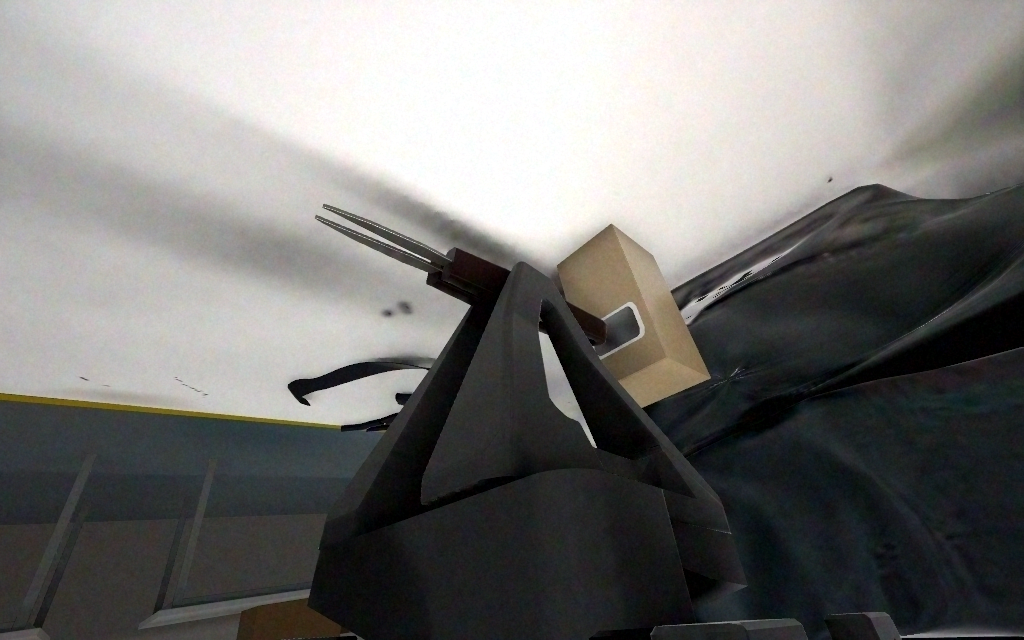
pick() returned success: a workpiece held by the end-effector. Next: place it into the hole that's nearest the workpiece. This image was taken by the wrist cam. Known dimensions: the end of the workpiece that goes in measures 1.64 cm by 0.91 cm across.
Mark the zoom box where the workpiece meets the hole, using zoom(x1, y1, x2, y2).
zoom(540, 270, 670, 400)
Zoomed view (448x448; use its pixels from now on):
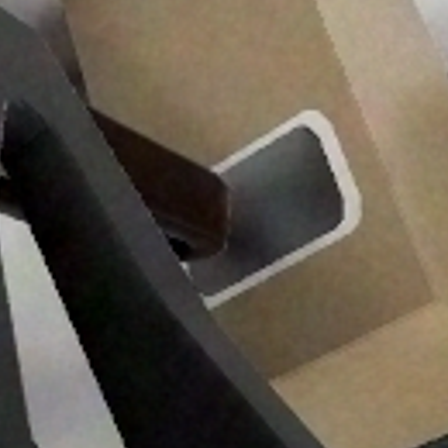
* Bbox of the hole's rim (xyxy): [168, 117, 351, 304]
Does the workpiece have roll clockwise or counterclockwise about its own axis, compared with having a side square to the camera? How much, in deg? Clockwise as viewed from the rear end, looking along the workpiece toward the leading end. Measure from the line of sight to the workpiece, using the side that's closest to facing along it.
25 degrees counterclockwise
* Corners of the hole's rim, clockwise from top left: (168, 204), (311, 117), (351, 220), (199, 304)
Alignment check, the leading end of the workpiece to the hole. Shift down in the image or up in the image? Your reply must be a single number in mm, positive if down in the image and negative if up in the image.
-4.9
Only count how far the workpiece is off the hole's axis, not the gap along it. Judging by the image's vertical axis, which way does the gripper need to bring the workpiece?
Up
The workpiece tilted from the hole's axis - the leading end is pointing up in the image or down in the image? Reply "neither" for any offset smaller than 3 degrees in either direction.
neither
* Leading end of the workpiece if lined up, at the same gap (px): (194, 183)
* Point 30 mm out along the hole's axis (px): (98, 138)
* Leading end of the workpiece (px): (198, 232)
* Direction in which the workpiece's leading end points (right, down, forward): [0.73, 0.30, 0.62]
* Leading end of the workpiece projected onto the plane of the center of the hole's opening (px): (258, 258)
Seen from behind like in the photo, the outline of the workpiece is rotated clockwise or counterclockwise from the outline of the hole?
clockwise
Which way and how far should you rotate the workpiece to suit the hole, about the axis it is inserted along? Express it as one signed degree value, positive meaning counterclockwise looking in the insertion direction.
+24°
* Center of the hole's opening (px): (254, 211)
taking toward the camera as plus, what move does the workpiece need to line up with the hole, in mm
-3.4 mm
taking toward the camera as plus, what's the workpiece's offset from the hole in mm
+3.4 mm
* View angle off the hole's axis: 37 degrees
